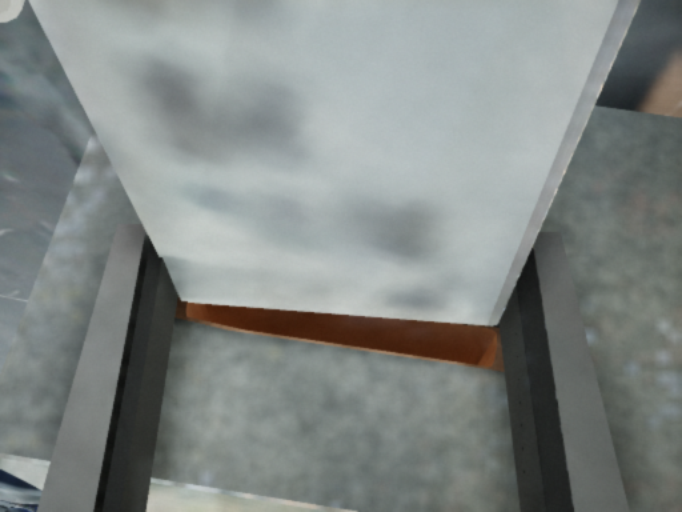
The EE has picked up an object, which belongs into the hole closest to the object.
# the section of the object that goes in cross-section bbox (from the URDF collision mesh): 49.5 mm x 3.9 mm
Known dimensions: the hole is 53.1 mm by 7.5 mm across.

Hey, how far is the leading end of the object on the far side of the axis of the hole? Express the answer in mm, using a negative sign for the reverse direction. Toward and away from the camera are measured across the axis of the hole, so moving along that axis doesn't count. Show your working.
Leading end at (339, 307), hole at (340, 325)
Gap along the axis ≈ 11.5 mm
Pushed straight in, it lands at (337, 333)
Its miss has a component of 9.2 px nearer to the camera
Scale that way ≈ 5.53 px/mm
Offset = 9.2 / 5.53 = 1.7 mm
=> -1.7
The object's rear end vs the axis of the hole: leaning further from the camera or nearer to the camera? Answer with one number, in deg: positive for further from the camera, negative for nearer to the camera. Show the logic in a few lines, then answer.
Leading end at (339, 307)
50 mm back along its center line: (325, 88)
If it were straight, that would be at (355, 96)
The difference has a component of 6.9 px further from the camera
At about 8.37 px/mm, that's 6.9 / 8.37 = 0.8 mm
Its rear end leans asin(0.8 / 50) = 1° that way, so its leading end points nearer to the camera
=> 1
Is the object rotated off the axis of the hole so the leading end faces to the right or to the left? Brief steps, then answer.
Leading end at (339, 307)
50 mm back along its center line: (325, 88)
If it were straight, that would be at (355, 96)
The difference has a component of 30.6 px to the left
At about 10.62 px/mm, that's 30.6 / 10.62 = 2.9 mm
Its rear end leans asin(2.9 / 50) = 3° that way, so its leading end points to the right
=> Right
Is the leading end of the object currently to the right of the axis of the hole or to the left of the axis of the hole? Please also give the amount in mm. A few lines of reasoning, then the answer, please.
Leading end at (339, 307), hole at (340, 325)
Gap along the axis ≈ 11.5 mm
Pushed straight in, it lands at (337, 333)
Its miss has a component of 2.7 px to the left
Scale that way ≈ 5.91 px/mm
Offset = 2.7 / 5.91 = 0.5 mm
=> 0.5 mm left
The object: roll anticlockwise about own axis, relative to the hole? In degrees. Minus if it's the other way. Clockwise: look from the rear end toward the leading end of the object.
3
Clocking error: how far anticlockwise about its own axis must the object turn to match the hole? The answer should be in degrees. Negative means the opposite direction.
-3
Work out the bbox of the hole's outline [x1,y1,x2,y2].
[187, 282, 497, 366]
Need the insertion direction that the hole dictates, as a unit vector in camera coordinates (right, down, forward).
[-0.03, 0.46, 0.89]
